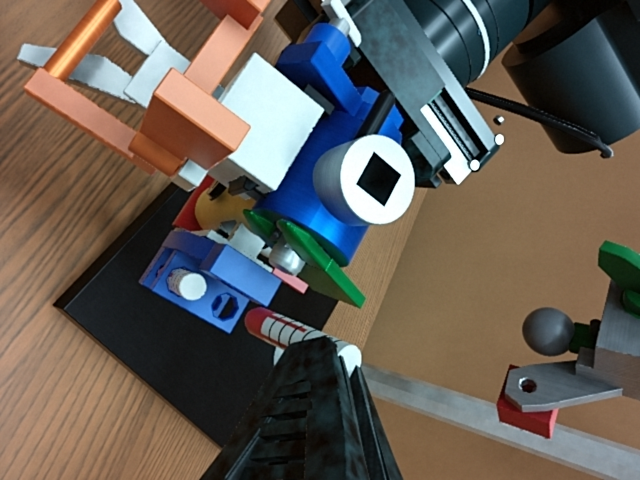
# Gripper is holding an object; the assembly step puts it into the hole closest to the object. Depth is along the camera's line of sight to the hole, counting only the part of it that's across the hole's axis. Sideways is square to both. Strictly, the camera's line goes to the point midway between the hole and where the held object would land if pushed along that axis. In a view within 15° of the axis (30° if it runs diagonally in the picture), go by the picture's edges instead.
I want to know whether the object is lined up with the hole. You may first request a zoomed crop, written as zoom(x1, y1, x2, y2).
zoom(200, 260, 340, 400)
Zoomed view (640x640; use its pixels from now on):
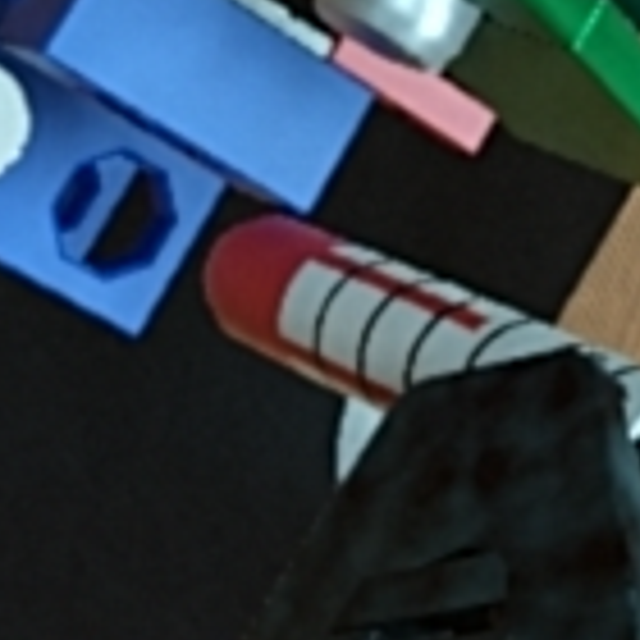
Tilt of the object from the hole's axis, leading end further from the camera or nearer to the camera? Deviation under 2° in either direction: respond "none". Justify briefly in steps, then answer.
Leading end at (244, 269)
20 mm back along its center line: (406, 344)
If it were straight, that would be at (359, 319)
The difference has a component of 56.3 px further from the camera
At about 14.0 px/mm, that's 56.3 / 14.0 = 4.0 mm
Its rear end leans asin(4.0 / 20) = 12° that way, so its leading end points nearer to the camera
So: nearer
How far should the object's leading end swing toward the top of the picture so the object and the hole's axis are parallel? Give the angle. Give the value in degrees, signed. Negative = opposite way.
-1
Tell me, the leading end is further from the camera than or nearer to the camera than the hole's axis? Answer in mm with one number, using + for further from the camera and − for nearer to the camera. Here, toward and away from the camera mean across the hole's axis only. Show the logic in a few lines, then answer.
Leading end at (244, 269), hole at (114, 214)
Gap along the axis ≈ 34.7 mm
Pushed straight in, it lands at (96, 204)
Its miss has a component of 20.1 px nearer to the camera
Scale that way ≈ 11.15 px/mm
Offset = 20.1 / 11.15 = 1.8 mm
So: -1.8
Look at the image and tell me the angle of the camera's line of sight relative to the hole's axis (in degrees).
20
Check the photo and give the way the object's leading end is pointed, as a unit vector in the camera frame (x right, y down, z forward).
[-0.63, -0.11, 0.77]
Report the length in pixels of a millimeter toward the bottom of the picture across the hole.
12.0
